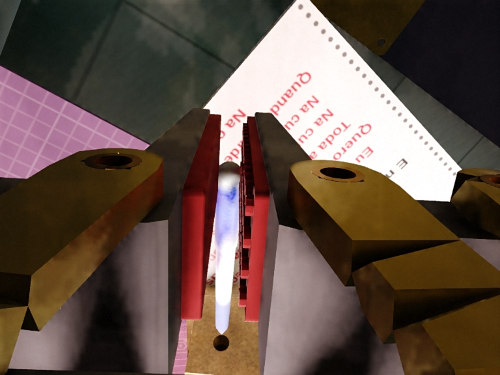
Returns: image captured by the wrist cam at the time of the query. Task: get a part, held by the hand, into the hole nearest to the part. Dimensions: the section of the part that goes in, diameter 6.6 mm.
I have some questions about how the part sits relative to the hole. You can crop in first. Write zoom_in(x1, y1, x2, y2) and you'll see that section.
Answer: zoom_in(170, 275, 270, 375)
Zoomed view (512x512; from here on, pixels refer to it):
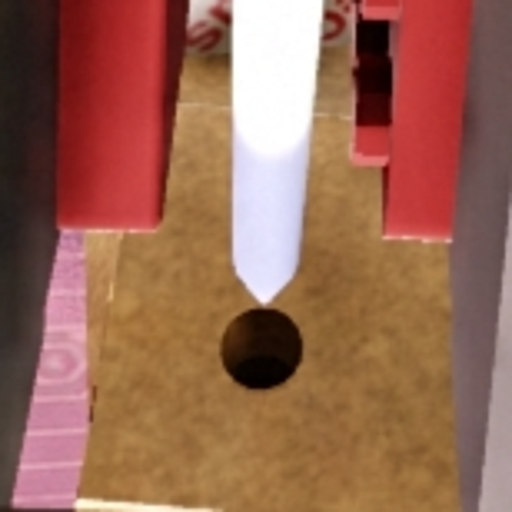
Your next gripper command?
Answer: Tilt the part's tail end 7.7 degrees to the far side, pivoting on its leading end. Move the part 0.13 cm to the near side. Then slide it straight in.
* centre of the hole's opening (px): [261, 348]
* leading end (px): [264, 295]
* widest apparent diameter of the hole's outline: 85 px
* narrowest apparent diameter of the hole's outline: 80 px
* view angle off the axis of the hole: 22.1 degrees
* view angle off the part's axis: 15.7 degrees
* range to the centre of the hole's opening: 25.8 cm
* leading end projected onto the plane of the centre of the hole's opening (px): [264, 336]
